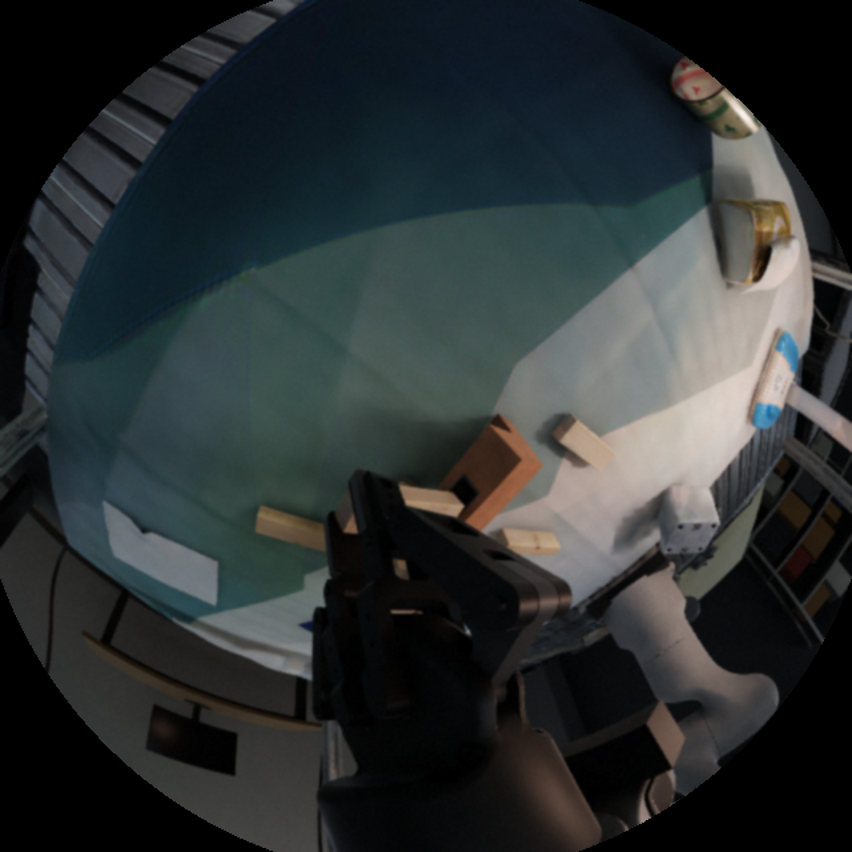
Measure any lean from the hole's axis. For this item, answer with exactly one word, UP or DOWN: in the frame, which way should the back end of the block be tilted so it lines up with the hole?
DOWN
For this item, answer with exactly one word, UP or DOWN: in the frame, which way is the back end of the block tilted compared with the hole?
UP
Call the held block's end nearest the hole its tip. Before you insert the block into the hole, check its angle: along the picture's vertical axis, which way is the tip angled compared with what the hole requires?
Down
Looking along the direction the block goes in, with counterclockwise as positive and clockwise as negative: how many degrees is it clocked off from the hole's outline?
9°
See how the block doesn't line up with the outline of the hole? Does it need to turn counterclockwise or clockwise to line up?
clockwise
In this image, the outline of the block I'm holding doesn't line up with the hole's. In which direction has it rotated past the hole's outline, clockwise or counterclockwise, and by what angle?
Counterclockwise, 9°.
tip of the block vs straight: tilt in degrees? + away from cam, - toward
-3°
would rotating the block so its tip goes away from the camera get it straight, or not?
yes
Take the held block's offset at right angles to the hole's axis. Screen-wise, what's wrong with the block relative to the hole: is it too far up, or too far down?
It's too far down on the screen.
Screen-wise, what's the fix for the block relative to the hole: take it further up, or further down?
Take it further up on the screen.
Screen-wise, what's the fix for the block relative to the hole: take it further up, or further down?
Take it further up on the screen.
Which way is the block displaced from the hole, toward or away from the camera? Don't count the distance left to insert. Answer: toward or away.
away
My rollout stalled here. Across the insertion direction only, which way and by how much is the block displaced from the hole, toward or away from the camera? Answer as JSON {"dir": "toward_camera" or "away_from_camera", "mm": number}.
{"dir": "away_from_camera", "mm": 4}
